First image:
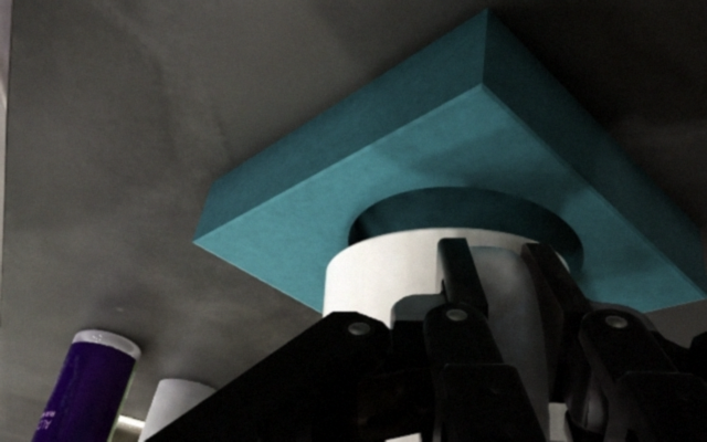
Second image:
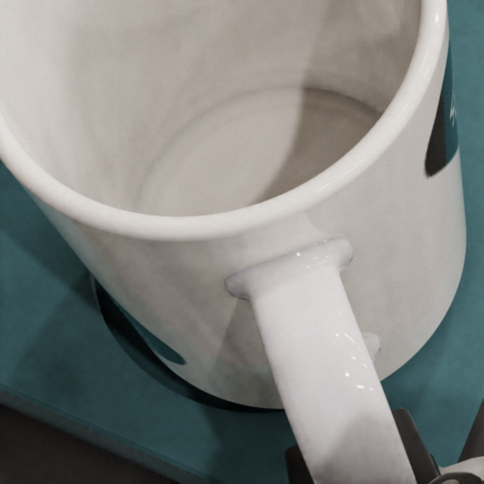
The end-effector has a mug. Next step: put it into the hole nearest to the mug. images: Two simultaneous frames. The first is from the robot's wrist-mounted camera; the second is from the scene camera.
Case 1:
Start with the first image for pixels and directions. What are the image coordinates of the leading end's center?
(444, 276)

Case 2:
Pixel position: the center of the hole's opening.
(462, 256)

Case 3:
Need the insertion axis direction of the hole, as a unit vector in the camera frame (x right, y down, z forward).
[0.16, -0.82, 0.55]

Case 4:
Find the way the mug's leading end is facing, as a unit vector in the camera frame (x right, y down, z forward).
[0.04, -0.90, 0.43]

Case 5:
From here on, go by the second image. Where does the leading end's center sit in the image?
(289, 241)

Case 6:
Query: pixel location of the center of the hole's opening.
(258, 243)

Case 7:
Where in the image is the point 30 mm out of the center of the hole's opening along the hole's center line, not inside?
(256, 203)

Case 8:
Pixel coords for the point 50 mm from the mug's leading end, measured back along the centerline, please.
(252, 150)

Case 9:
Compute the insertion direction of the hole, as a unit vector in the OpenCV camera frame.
[0.03, 0.31, 0.95]

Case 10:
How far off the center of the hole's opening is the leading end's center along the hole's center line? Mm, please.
13 mm

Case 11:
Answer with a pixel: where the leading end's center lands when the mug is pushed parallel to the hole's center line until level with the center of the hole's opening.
(289, 257)

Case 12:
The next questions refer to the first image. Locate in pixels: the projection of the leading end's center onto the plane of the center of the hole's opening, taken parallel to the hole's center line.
(447, 246)

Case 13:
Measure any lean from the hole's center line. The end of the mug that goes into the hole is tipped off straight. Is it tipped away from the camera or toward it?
toward

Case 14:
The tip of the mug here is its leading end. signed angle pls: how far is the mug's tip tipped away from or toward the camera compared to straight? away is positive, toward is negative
-9°

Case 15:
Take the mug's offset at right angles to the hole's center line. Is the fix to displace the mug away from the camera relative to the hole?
Yes

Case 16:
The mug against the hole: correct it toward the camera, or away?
away

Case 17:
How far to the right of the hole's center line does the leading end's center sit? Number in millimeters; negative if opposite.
-6

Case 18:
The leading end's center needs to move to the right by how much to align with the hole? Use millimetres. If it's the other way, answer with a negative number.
+6

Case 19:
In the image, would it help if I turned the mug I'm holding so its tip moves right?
Yes

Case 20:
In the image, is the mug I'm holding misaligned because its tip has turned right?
No
